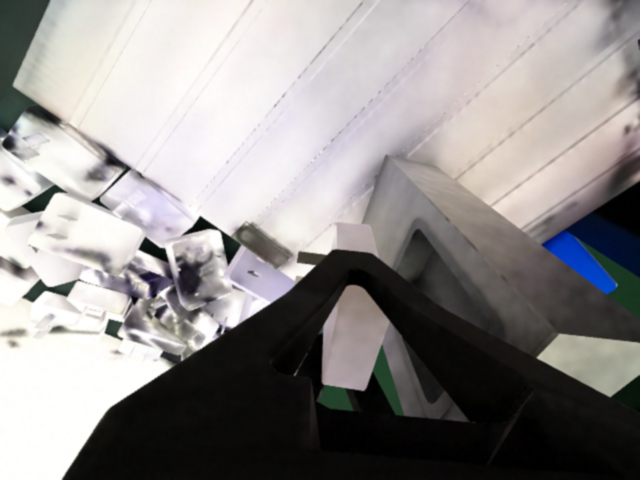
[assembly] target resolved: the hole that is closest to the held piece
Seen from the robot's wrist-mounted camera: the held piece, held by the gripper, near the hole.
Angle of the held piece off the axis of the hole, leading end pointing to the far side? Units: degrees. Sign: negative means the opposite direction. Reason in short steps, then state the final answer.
If it were straight, the held piece would be seen about 69° from end-on
It's seen about 78° from end-on
Its rear end leans 78 - 69 = 9° to the far side, so its leading end points to the near side
So: -9

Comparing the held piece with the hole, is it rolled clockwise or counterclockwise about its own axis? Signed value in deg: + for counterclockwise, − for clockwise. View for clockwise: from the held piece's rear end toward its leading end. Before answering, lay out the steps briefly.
Across its leading end, its midline runs from (358, 332) to (379, 256)
Matched to the hole, that would run from (358, 332) to (379, 257)
So it's rolled about 1° counterclockwise
So: 1
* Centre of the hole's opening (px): (422, 306)
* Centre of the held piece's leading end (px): (367, 297)
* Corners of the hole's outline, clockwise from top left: (417, 225), (493, 328), (429, 409), (385, 294)
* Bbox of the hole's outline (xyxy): [385, 225, 493, 409]
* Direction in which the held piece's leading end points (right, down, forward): [0.99, 0.13, 0.03]
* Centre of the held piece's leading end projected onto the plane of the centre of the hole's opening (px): (422, 304)
